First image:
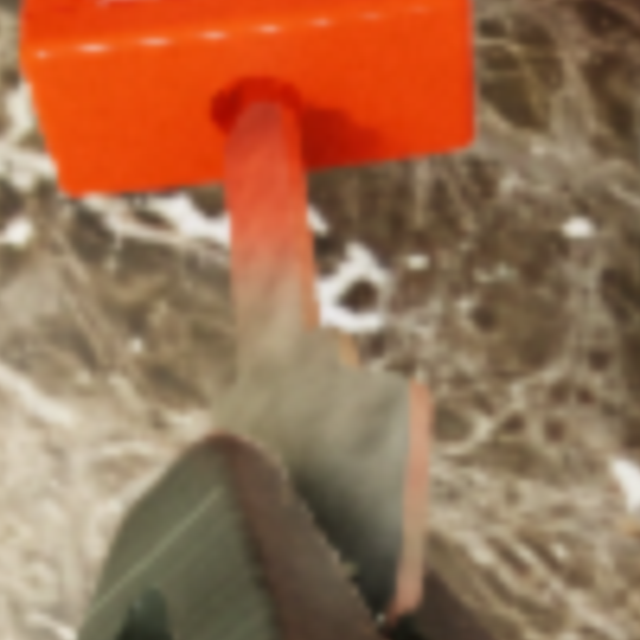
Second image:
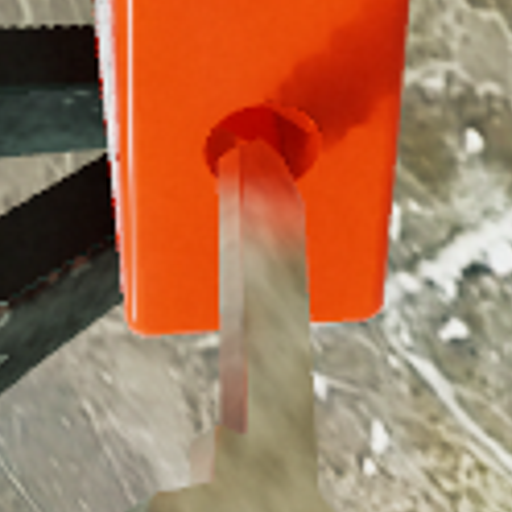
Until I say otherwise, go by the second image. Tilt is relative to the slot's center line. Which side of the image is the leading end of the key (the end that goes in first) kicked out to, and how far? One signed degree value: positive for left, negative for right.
-5.6°
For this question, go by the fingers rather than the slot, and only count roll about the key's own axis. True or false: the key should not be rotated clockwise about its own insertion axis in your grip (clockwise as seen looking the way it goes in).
True
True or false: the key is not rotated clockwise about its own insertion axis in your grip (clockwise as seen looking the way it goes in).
False
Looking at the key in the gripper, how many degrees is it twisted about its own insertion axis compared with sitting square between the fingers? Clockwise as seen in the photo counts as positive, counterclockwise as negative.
8.2°
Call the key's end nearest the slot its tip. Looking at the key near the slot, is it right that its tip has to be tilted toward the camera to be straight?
Yes
